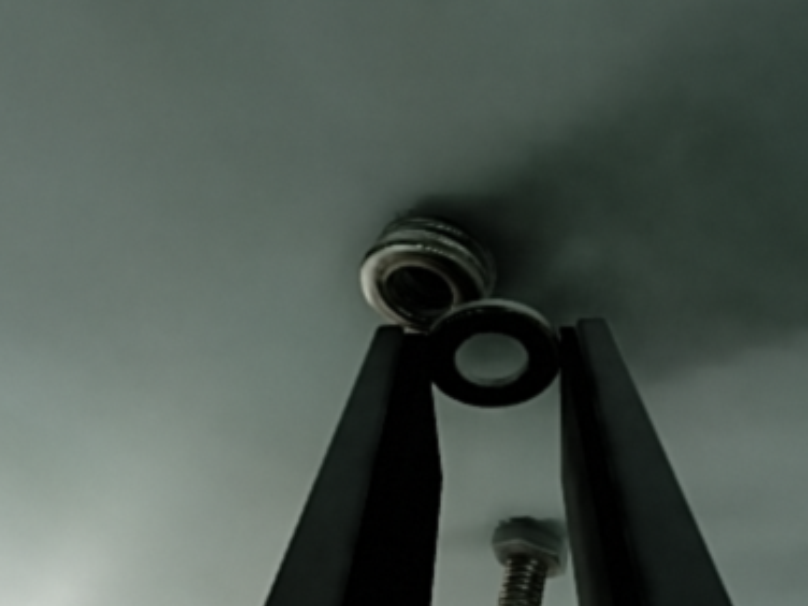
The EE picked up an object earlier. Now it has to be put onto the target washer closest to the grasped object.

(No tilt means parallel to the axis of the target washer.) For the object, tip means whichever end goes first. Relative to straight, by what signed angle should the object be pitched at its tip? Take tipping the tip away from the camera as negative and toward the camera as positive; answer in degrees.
+10.0°

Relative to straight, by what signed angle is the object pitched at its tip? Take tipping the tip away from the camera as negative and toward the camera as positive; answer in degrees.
-10.0°

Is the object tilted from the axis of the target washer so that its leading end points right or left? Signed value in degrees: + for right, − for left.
-10.8

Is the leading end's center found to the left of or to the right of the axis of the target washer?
right

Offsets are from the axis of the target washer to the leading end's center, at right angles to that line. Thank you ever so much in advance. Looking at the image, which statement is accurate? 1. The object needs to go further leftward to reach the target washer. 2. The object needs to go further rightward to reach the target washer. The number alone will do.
1

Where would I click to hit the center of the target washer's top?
[419, 293]

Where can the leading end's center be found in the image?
[491, 352]

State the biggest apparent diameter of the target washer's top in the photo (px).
131 px

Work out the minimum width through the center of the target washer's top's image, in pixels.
88 px

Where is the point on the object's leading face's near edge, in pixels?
[511, 300]

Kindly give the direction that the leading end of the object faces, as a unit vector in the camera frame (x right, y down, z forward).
[0.06, -0.59, 0.81]

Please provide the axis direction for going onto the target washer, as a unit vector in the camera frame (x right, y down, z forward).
[0.28, -0.66, 0.70]

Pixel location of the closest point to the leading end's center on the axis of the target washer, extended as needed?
[408, 318]

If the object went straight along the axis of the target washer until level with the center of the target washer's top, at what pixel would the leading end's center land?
[499, 325]
